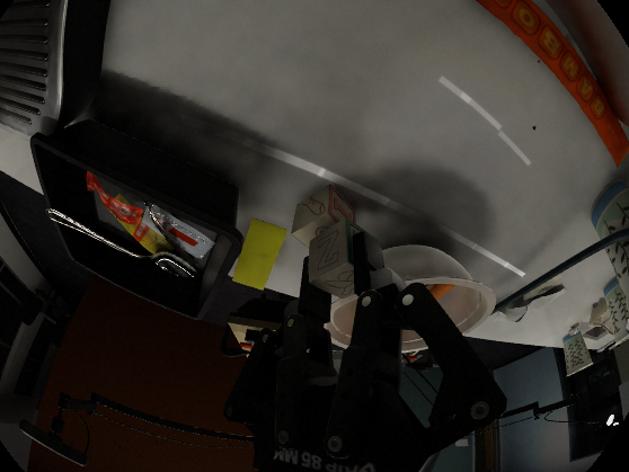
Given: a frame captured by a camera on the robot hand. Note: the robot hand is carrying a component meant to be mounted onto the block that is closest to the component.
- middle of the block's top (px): (323, 237)
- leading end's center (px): (344, 240)
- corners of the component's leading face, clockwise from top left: (309, 240), (345, 216), (378, 239), (342, 259)
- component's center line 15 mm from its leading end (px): (344, 260)
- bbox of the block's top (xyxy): [290, 212, 357, 258]
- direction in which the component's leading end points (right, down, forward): [0.06, -0.77, 0.64]
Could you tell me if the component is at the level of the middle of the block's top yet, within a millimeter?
no
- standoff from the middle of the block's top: 0.43 cm
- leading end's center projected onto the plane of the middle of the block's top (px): (344, 235)
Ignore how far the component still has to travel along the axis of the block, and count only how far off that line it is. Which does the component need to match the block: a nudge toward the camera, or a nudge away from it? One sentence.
It needs a nudge away from the camera.
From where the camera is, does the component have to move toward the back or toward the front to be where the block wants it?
back
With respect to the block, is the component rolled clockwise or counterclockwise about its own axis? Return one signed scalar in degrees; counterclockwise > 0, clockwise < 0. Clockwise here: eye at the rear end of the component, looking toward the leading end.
7.8
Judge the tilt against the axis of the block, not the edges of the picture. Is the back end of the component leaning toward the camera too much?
No
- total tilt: 4.7°
